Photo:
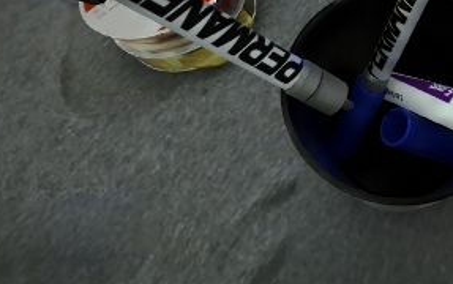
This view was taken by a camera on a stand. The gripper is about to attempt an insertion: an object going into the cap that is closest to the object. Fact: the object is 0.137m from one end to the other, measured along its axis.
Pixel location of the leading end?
x=351, y=107

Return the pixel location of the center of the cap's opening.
x=394, y=126

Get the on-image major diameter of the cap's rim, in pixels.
34 px

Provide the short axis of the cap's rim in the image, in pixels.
24 px

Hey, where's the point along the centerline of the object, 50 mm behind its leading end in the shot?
x=226, y=36

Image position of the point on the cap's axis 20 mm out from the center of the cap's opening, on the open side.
x=360, y=112

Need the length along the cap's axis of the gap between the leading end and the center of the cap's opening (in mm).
26.1 mm

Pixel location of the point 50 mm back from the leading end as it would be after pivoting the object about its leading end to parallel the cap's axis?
x=218, y=54

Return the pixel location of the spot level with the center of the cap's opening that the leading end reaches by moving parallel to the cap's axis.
x=397, y=125

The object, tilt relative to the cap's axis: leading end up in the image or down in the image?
Down

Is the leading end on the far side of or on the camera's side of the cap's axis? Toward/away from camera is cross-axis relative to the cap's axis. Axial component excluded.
Camera's side

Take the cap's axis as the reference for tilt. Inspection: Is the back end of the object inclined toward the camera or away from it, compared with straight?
The back end is inclined 4° away from the camera.

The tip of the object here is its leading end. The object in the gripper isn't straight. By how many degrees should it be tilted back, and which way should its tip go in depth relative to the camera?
4°, tip away from the camera
